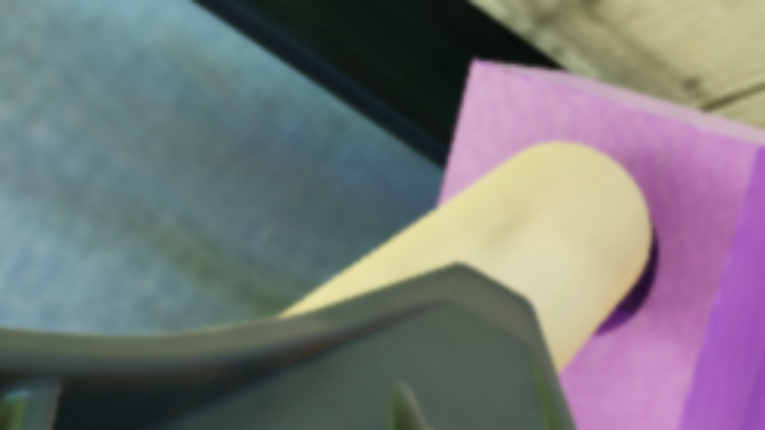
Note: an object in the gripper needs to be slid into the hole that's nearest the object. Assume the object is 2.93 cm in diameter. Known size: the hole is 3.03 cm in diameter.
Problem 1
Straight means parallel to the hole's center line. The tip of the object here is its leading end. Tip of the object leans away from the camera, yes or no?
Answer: Yes
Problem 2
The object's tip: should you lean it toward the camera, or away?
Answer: toward
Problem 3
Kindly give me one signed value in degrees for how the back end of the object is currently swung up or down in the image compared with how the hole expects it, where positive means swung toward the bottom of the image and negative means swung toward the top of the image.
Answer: +15°
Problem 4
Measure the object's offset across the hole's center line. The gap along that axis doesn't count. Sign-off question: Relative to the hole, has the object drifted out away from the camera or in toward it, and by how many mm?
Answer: In toward the camera, 3.4 mm
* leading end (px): (567, 226)
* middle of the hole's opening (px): (577, 251)
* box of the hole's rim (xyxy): [501, 164, 658, 337]
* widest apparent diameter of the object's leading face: 176 px
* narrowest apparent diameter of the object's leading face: 158 px
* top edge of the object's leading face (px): (547, 141)
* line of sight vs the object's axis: 26°
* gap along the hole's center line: 9.7 mm
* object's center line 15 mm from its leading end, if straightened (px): (525, 231)
